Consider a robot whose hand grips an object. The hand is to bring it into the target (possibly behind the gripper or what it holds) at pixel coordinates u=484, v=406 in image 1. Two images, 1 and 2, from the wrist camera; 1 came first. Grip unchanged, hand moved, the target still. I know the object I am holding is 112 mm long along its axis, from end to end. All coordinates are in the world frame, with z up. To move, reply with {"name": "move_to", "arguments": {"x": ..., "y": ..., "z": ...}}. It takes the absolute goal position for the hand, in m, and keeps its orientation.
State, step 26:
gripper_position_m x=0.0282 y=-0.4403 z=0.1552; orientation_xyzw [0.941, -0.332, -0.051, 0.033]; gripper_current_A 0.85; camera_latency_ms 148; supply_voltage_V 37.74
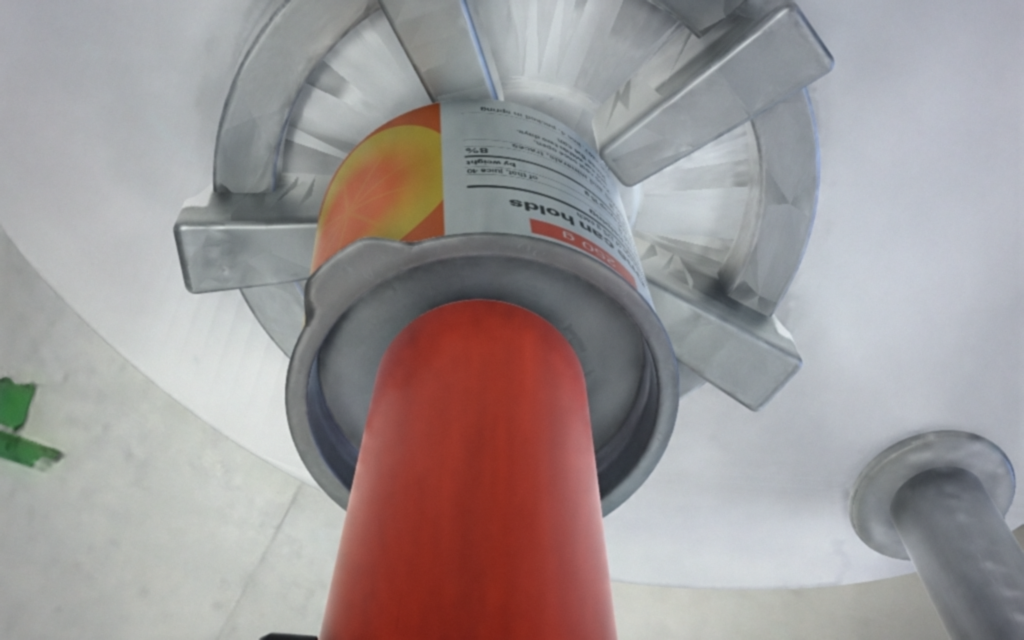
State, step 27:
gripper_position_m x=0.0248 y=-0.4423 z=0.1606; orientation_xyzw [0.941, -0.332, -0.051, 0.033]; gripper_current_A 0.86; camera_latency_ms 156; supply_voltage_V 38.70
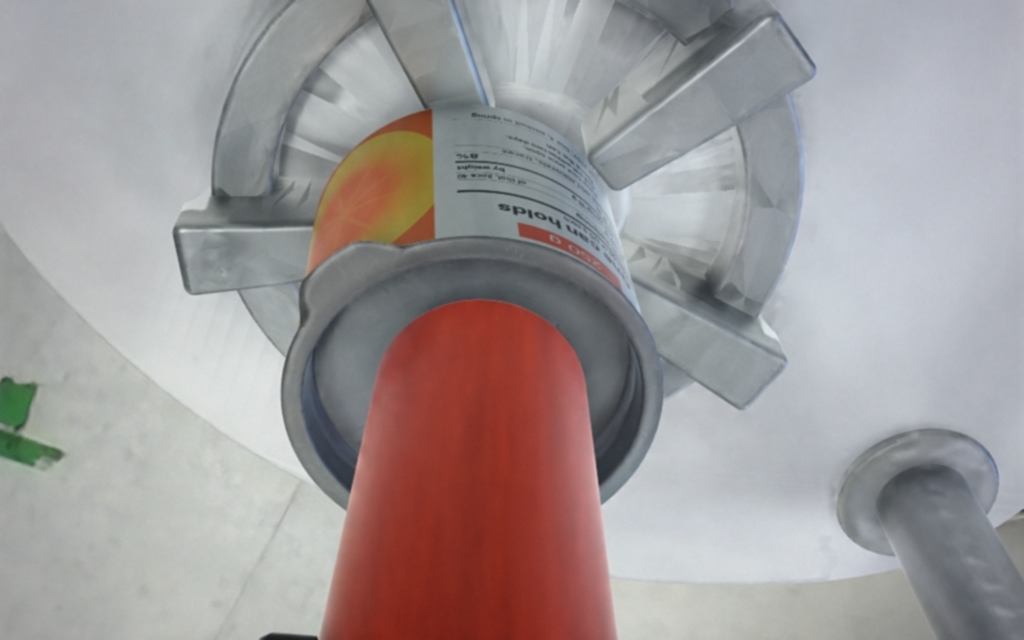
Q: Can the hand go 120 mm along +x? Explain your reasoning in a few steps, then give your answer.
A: Now at x=0.0248 y=-0.4423 z=0.1606
Move by x=0.1200 y=0.0000 z=0.0000
x: 0.0248 + 0.1200 = 0.1448
y: -0.4423 + 0.0000 = -0.4423
z: 0.1606 + 0.0000 = 0.1606
So: {"name": "move_to", "arguments": {"x": 0.1448, "y": -0.4423, "z": 0.1606}}
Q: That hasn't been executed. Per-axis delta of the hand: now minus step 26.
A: x=-0.0034 y=-0.0020 z=0.0054
